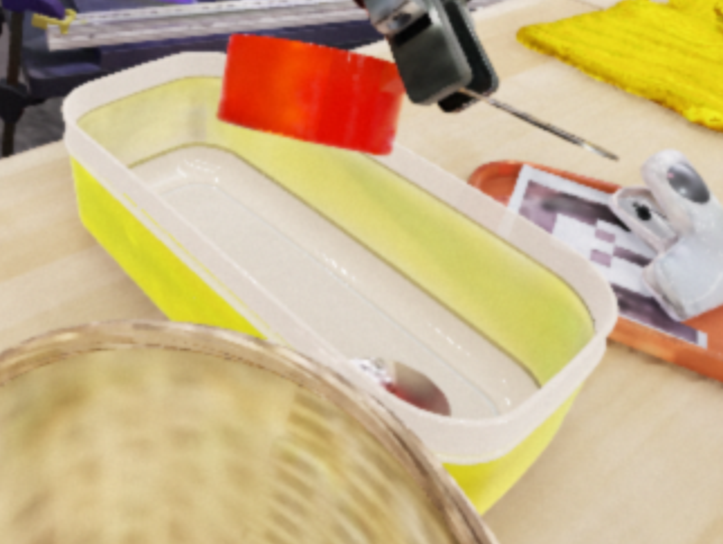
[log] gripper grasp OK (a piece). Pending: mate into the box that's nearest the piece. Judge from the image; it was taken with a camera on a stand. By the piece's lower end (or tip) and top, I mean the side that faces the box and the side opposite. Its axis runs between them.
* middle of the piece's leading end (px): (301,138)
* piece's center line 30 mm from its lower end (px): (315,65)
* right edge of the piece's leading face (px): (390,156)
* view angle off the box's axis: 55 degrees
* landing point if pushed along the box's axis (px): (296,179)
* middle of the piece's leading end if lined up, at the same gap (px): (300,138)

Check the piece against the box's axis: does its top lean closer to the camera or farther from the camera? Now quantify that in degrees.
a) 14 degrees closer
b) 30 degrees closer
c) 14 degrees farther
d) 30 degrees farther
d

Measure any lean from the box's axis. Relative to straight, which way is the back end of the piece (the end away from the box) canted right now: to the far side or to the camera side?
Far side

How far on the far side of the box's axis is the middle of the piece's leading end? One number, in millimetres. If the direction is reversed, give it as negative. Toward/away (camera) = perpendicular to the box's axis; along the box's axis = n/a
-0.2

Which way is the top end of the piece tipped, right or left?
It's tipped right.

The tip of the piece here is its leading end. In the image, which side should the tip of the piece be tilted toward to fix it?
Right
